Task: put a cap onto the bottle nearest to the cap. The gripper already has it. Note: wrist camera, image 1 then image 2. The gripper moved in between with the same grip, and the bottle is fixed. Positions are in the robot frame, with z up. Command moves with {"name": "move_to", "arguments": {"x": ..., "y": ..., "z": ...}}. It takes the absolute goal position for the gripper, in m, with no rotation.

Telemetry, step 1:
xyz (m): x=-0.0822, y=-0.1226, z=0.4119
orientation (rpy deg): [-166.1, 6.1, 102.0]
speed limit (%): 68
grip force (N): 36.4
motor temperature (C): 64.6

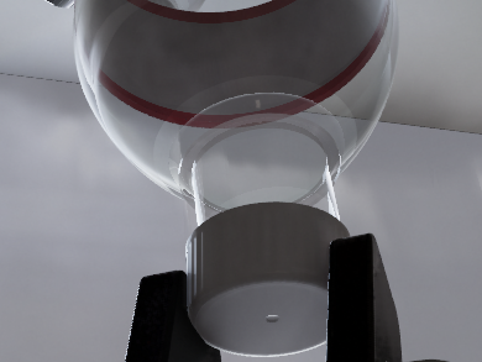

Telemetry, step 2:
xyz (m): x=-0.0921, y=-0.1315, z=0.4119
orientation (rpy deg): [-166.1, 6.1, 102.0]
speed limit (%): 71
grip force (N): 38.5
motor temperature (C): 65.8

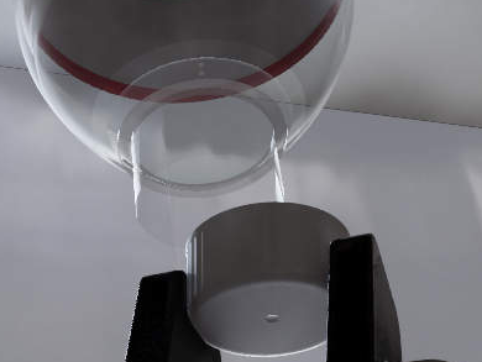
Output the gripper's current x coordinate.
-0.0921
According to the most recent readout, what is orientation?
[-166.1, 6.1, 102.0]
